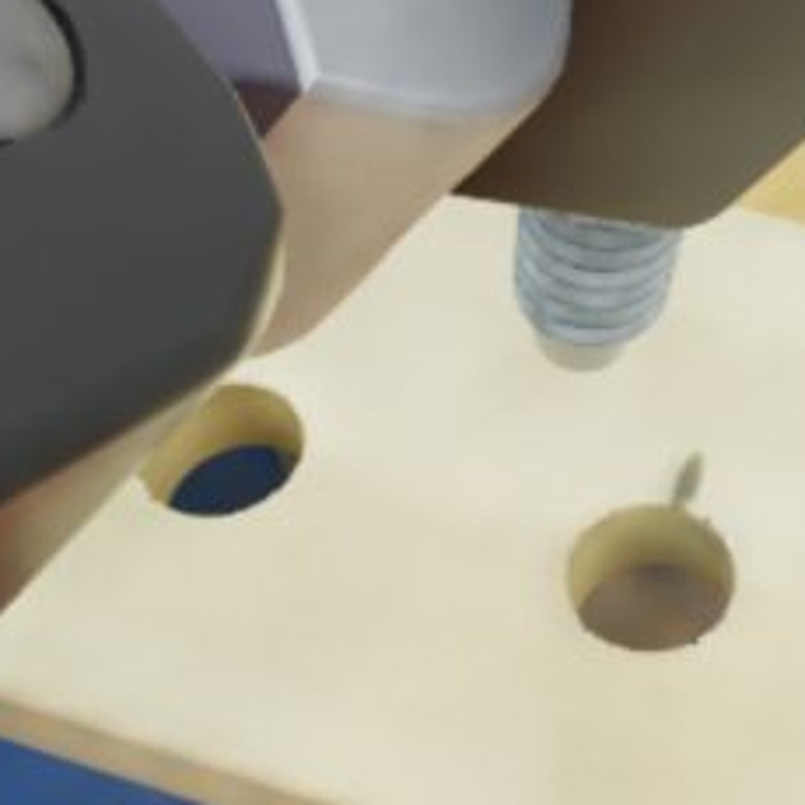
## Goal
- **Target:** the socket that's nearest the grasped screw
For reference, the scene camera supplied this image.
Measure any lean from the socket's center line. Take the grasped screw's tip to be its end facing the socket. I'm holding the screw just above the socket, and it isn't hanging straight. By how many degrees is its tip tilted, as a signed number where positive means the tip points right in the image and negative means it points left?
-8°
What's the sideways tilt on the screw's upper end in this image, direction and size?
Right, 8°
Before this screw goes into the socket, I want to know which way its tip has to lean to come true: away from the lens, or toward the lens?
Toward the lens
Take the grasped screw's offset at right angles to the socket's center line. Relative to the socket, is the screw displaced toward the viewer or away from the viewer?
Away from the viewer
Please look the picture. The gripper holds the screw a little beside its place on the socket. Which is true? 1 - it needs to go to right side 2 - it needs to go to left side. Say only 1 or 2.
1
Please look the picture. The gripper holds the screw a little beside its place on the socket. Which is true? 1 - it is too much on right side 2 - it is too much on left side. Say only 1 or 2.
2
